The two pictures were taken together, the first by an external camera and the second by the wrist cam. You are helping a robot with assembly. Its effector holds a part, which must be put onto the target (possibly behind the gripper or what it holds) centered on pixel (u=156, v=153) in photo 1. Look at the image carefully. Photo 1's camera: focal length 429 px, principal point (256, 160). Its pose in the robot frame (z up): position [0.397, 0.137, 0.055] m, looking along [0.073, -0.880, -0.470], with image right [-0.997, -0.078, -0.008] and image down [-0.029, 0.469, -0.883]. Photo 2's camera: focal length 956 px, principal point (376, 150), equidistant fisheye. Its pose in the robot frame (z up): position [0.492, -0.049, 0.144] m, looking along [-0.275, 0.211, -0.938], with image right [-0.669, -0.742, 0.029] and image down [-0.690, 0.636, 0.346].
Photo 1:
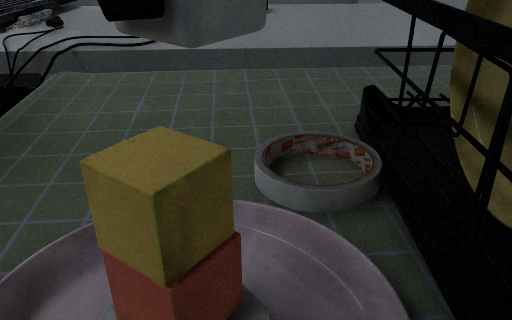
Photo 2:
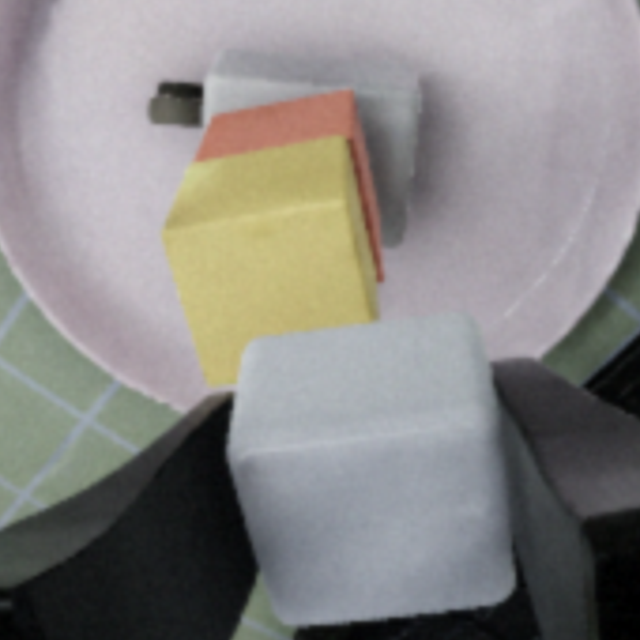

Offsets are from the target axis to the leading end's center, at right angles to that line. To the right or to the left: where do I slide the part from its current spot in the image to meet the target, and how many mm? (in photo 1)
To the left, 14.5 mm
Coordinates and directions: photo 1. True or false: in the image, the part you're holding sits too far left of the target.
False
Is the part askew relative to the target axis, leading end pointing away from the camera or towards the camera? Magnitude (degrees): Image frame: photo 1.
away, 1°
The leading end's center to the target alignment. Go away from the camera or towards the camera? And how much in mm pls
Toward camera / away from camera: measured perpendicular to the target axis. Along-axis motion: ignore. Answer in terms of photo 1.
towards, 9.4 mm
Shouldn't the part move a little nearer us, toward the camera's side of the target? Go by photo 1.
Yes
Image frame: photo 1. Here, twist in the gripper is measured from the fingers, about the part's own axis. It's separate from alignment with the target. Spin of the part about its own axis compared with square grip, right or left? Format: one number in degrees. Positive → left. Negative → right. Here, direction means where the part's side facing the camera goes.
+1
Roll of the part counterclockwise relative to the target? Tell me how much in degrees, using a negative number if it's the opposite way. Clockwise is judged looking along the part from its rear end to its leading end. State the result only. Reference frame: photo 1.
-3
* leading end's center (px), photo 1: (192, 32)
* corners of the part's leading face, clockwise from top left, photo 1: (114, 34), (192, 18), (268, 31), (191, 52)
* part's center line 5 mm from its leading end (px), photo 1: (191, 15)
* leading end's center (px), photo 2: (374, 414)
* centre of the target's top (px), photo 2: (273, 301)
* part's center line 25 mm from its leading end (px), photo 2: (379, 529)
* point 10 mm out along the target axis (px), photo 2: (269, 329)
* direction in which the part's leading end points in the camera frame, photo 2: [-0.03, -0.36, 0.93]
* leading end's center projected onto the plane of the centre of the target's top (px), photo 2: (369, 299)
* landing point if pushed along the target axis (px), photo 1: (200, 137)
